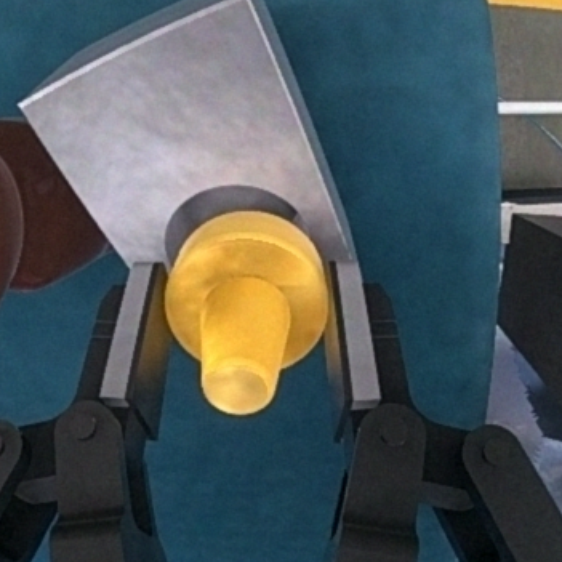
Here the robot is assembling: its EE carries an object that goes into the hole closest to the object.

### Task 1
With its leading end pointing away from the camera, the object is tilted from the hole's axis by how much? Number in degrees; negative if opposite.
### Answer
+15

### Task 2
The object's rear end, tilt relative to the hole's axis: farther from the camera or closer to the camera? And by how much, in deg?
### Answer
15° closer

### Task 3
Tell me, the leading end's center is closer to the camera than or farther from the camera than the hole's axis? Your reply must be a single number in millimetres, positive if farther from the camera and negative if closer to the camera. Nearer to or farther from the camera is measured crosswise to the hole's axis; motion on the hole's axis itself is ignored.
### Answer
+3.9

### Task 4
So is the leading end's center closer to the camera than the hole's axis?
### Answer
No

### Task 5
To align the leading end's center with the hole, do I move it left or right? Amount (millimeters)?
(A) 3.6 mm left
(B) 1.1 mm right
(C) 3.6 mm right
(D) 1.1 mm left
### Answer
A

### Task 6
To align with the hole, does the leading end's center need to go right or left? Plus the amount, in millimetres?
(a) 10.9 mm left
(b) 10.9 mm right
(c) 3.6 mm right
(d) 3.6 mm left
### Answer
d

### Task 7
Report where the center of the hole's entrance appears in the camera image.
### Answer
[236, 247]

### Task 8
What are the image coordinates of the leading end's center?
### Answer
[249, 278]

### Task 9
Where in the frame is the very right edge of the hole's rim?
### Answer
[309, 250]

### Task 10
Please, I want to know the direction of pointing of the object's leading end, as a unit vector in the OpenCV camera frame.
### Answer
[0.01, -0.39, 0.92]

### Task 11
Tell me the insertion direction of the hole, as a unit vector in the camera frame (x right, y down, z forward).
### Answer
[-0.02, -0.62, 0.79]

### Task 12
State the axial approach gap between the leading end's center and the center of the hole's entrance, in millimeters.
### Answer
8.0

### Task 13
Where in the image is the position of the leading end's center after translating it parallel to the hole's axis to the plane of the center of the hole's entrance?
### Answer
[249, 259]

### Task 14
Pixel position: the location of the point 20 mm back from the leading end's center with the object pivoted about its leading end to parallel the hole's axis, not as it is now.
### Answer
[248, 336]
